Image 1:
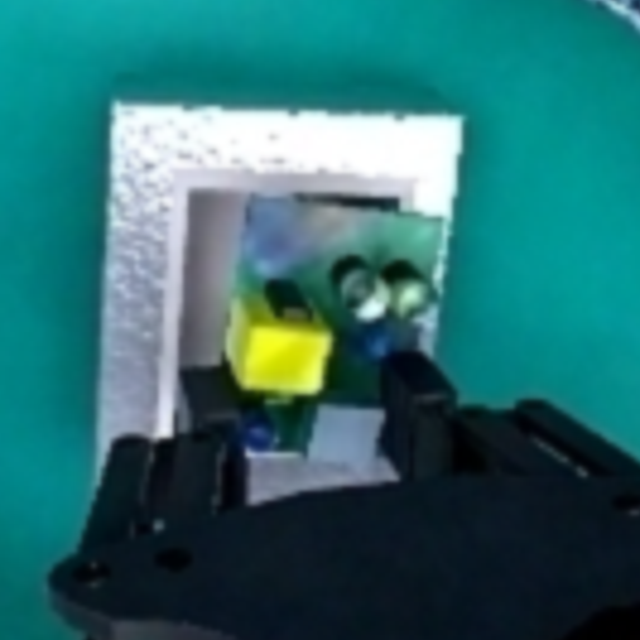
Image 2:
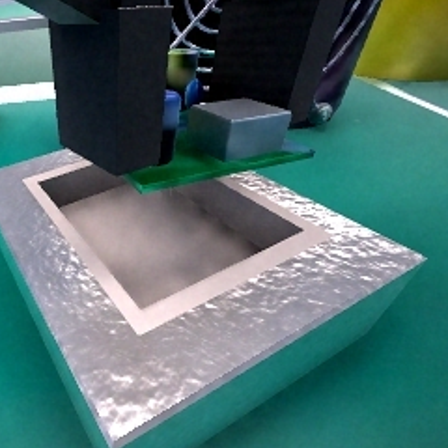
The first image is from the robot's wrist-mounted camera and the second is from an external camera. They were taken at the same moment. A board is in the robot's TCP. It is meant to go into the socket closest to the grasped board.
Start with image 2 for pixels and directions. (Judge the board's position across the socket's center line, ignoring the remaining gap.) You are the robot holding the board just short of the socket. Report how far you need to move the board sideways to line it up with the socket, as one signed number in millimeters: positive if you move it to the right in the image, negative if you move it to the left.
-1.8 mm
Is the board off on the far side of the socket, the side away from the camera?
Yes
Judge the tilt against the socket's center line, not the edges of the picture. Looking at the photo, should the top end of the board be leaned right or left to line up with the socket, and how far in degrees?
Left, 3°
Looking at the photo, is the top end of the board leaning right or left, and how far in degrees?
Right, 3°
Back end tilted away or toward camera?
away
